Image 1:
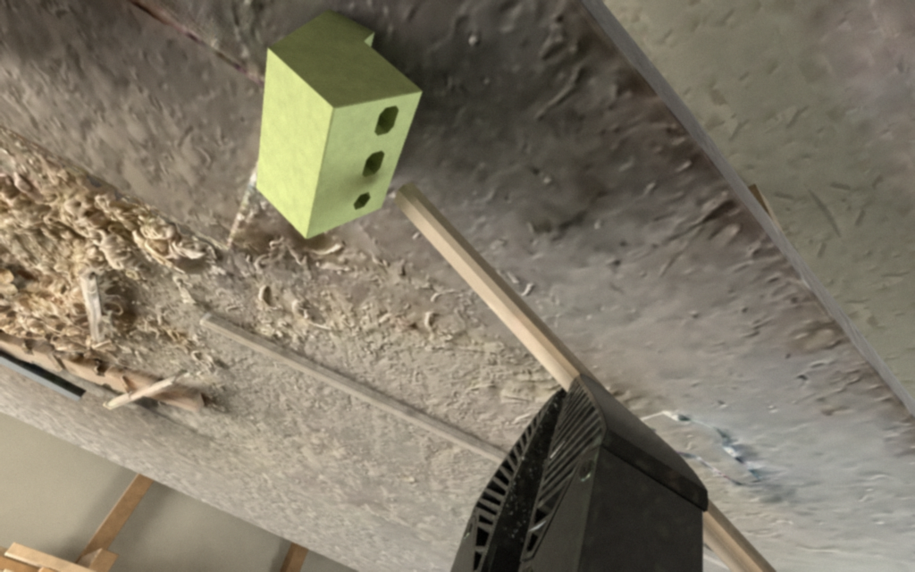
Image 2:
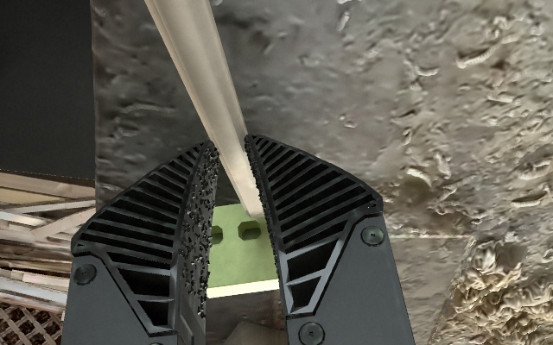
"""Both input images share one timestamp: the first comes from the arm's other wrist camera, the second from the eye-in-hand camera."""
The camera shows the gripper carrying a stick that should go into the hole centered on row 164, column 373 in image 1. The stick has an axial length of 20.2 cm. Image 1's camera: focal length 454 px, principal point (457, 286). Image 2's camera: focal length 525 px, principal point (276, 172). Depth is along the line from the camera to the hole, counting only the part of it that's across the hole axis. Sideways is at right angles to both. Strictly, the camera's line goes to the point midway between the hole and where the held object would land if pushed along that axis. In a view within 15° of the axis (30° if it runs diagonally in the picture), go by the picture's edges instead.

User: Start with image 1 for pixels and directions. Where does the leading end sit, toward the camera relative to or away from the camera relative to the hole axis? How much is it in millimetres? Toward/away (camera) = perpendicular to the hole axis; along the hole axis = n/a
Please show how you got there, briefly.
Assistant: Image 1: leading end at (403, 193), hole at (373, 164)
Image 2: leading end at (257, 208), hole at (249, 230)
Let g be the gap along the axis, d the offset away from image 1's camera, and s the offset downward in image 1
s ≈ 0.3 mm
In image 1 it looks 15.8 mm out along the axis: 0.87 g + 0.49 d = 15.8
In image 2 it looks 8.0 mm across the axis (right is positive): 0.89 d + 0.46 s = 8.0
Solving: g = 13.2 mm, d = 8.8 mm
So: away, 8.8 mm
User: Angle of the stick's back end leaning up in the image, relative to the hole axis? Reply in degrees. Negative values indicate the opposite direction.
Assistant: -4
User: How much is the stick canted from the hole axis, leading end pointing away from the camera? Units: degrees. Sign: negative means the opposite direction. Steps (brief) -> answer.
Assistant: If it were straight, the stick would be seen about 65° from end-on
It's seen about 63° from end-on
Its back end leans 65 - 63 = 2° toward the camera, so its leading end points away from the camera
So: 2
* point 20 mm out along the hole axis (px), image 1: (409, 197)
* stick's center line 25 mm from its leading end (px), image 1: (444, 237)
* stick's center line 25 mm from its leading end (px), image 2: (252, 196)
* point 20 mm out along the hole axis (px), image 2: (243, 219)
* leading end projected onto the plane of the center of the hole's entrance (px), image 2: (260, 216)
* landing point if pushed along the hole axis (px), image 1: (381, 172)
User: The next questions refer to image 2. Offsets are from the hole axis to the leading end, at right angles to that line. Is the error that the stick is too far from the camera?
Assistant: Yes
